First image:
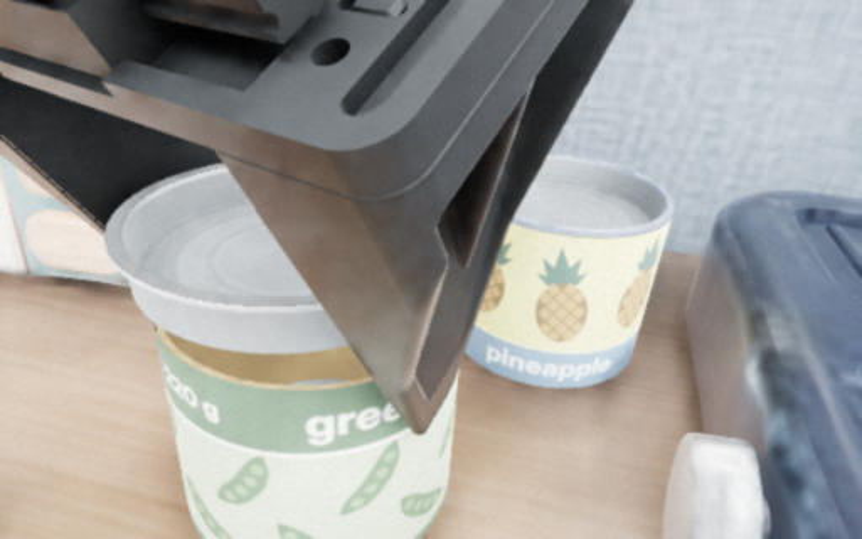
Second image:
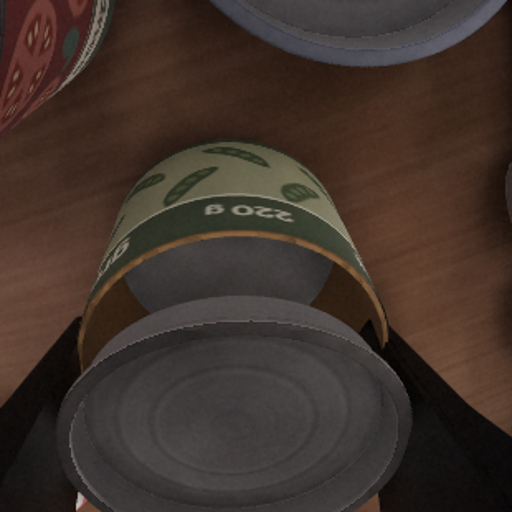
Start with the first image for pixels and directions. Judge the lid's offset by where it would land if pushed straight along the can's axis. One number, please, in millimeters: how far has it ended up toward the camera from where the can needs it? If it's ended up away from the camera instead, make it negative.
+3.3 mm
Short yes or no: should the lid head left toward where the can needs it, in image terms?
No
